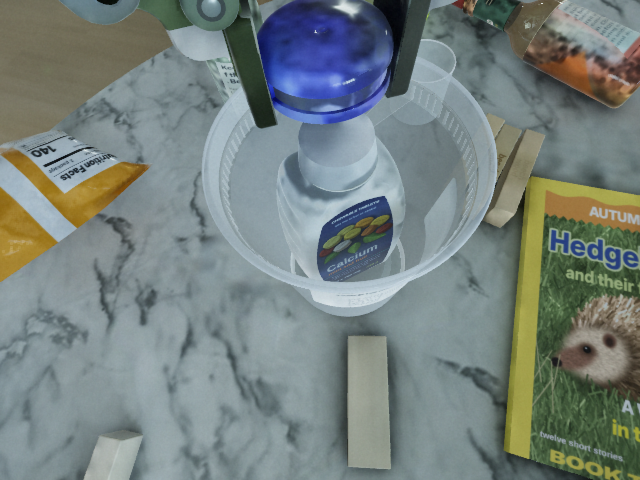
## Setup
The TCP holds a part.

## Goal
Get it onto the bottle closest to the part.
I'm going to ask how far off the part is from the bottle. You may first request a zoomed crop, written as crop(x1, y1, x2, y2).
crop(250, 0, 480, 230)
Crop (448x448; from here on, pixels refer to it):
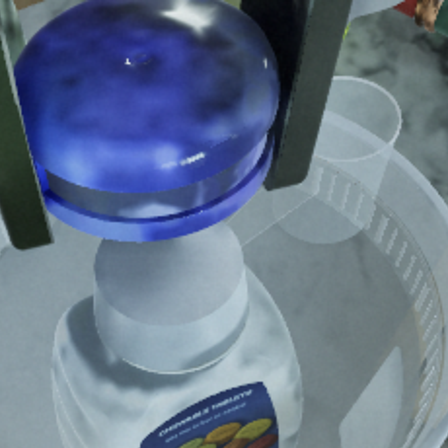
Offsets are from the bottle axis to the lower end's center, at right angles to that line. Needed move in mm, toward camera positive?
-1.5 mm
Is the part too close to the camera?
Yes.
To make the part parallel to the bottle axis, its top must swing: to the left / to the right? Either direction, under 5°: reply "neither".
neither
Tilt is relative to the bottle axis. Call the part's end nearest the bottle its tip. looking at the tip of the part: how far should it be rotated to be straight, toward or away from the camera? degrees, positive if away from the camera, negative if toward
+3.9°
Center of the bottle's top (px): (167, 262)
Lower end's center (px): (147, 150)
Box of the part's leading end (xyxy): [26, 70, 272, 243]
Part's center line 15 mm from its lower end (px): (141, 60)
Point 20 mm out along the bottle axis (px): (163, 188)
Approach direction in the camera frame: [0.08, 0.38, 0.92]
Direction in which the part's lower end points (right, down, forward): [0.08, 0.44, 0.89]
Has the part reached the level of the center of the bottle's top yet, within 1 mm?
No
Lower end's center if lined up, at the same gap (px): (161, 142)
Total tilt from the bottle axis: 3.9°
